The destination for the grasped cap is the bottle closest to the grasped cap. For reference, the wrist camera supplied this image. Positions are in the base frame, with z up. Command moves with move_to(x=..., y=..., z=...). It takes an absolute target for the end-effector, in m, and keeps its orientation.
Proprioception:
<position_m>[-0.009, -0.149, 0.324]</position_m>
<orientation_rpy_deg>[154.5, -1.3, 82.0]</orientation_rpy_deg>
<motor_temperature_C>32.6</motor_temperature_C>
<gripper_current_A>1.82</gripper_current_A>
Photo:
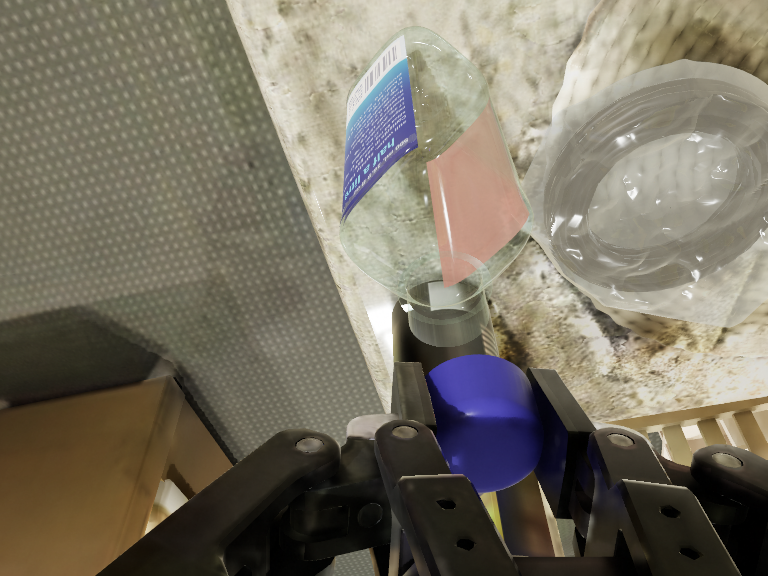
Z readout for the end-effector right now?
0.324

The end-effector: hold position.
move_to(x=-0.009, y=-0.149, z=0.324)
